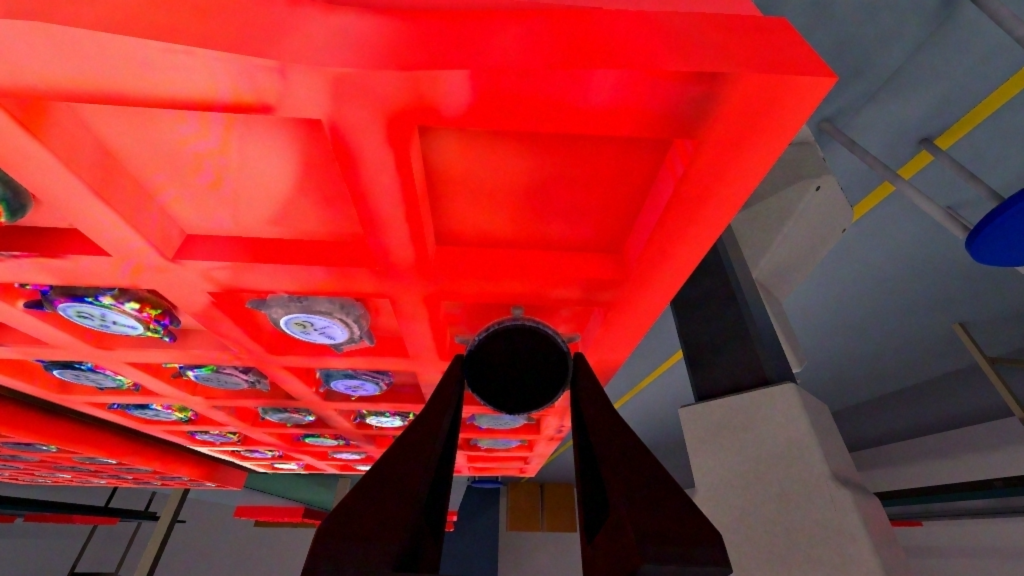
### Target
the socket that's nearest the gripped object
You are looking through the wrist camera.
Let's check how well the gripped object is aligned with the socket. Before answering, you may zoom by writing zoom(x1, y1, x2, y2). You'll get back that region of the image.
zoom(330, 160, 680, 510)
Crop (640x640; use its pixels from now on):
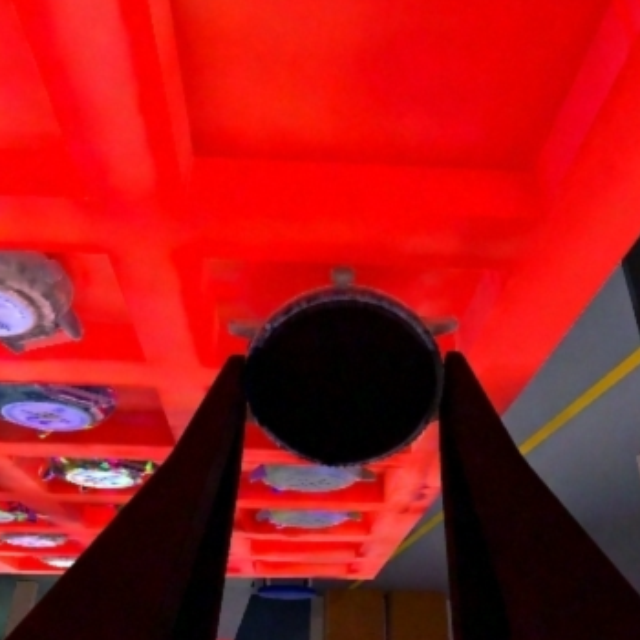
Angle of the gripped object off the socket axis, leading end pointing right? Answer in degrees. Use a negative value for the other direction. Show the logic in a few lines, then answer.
Leading end at (343, 361)
10 mm back along its center line: (344, 383)
If it were straight, that would be at (343, 404)
The difference has a component of 1.2 px right
At about 4.63 px/mm, that's 1.2 / 4.63 = 0.3 mm
Its back end leans asin(0.3 / 10) = 2° that way, so its leading end points left
=> -2
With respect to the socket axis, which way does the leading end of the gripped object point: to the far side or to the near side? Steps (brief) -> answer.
If it were straight, the gripped object would be seen about 66° from end-on
It's seen about 28° from end-on
Its back end leans 66 - 28 = 38° to the near side, so its leading end points to the far side
=> far side
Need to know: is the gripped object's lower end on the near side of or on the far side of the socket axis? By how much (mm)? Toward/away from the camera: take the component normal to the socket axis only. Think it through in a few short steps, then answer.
Leading end at (343, 361), socket at (345, 322)
Gap along the axis ≈ 13.0 mm
Pushed straight in, it lands at (343, 310)
Its miss has a component of 11.9 px to the near side
Scale that way ≈ 1.91 px/mm
Offset = 11.9 / 1.91 = 6.2 mm
=> near side, 6.2 mm
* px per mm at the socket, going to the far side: 1.9
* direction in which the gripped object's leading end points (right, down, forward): [-0.01, -0.30, 0.96]
